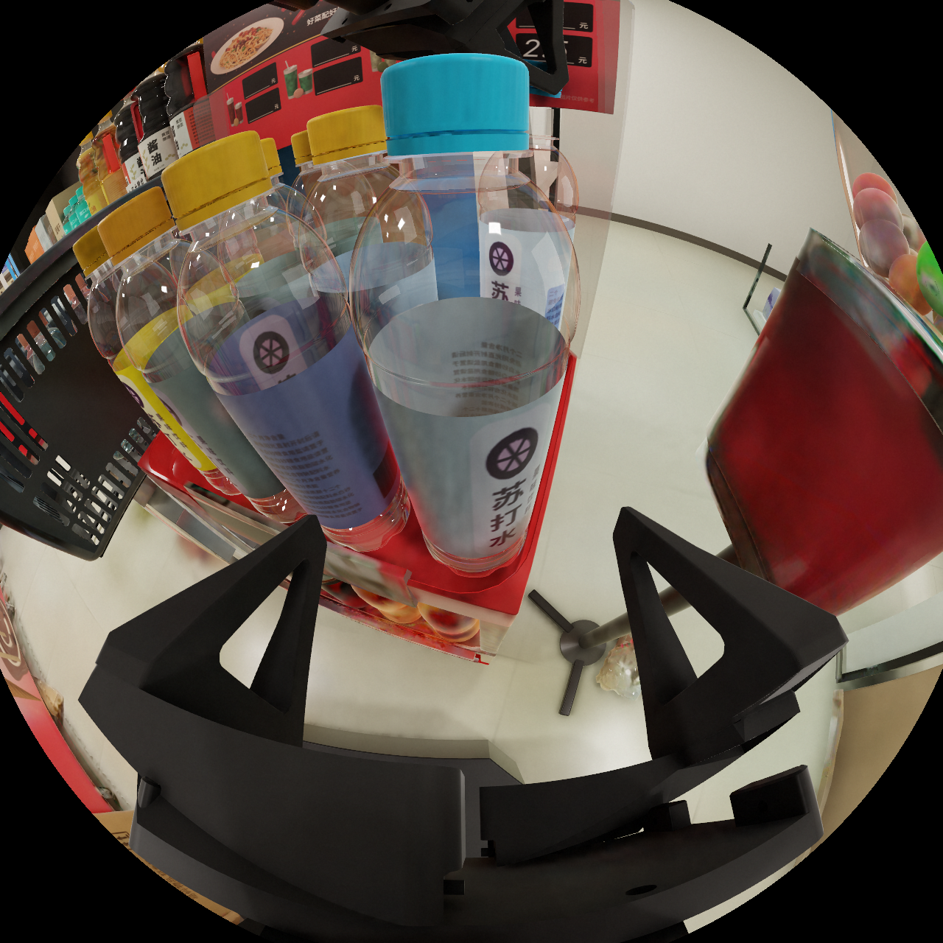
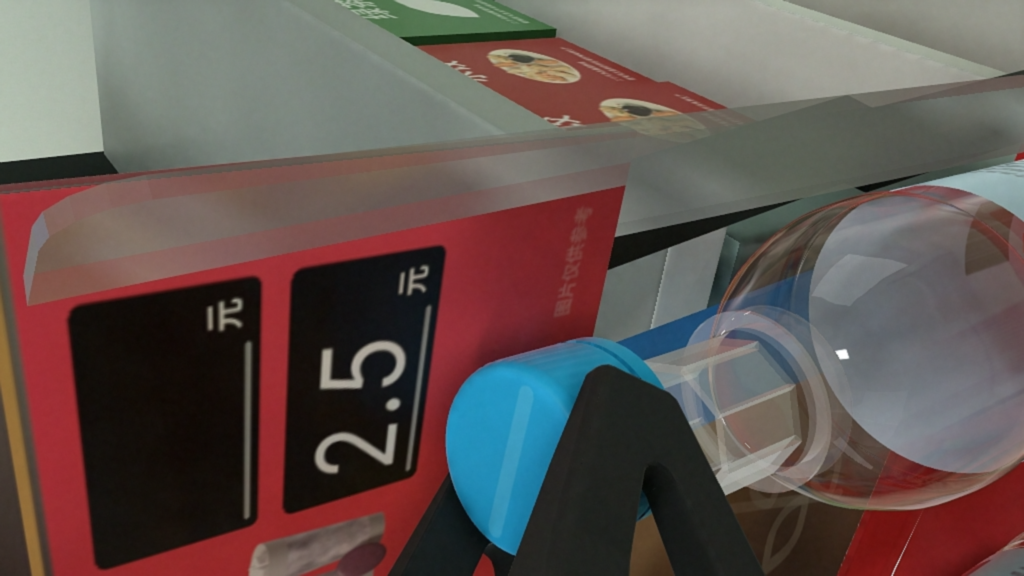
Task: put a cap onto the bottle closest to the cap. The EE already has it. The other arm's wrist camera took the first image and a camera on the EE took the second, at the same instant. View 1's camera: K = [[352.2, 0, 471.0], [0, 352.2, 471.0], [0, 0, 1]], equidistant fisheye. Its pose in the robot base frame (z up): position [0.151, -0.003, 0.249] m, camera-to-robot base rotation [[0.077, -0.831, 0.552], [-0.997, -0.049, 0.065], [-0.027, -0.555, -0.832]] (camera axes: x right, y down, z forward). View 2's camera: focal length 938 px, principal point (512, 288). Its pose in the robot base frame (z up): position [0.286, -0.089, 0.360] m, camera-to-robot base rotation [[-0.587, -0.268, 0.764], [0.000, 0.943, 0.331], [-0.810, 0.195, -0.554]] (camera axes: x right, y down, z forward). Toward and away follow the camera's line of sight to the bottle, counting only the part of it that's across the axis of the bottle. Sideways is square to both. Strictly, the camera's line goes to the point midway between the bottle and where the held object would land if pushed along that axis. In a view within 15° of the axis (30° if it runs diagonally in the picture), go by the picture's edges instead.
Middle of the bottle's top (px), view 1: (531, 107)
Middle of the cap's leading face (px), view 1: (533, 92)
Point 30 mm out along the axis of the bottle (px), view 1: (532, 61)
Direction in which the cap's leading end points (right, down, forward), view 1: [-0.09, 0.38, 0.92]
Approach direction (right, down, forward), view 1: [0.03, 0.55, 0.83]
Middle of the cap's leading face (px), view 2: (599, 430)
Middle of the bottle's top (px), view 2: (671, 432)
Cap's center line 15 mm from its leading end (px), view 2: (536, 454)
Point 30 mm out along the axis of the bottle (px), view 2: (519, 492)
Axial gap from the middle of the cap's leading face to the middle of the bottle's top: 11 mm
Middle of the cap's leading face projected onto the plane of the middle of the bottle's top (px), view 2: (648, 412)
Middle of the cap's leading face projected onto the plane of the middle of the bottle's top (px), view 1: (533, 108)
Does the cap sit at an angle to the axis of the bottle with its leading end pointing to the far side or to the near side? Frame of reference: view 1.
Far side
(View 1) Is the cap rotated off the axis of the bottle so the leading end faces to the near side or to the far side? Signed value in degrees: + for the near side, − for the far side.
-10
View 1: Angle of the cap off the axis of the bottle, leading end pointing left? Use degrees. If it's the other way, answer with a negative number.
8
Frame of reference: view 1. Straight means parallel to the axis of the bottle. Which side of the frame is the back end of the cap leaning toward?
Right
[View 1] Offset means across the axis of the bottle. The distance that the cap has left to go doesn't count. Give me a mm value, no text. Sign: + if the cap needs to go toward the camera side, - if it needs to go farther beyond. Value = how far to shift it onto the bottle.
5
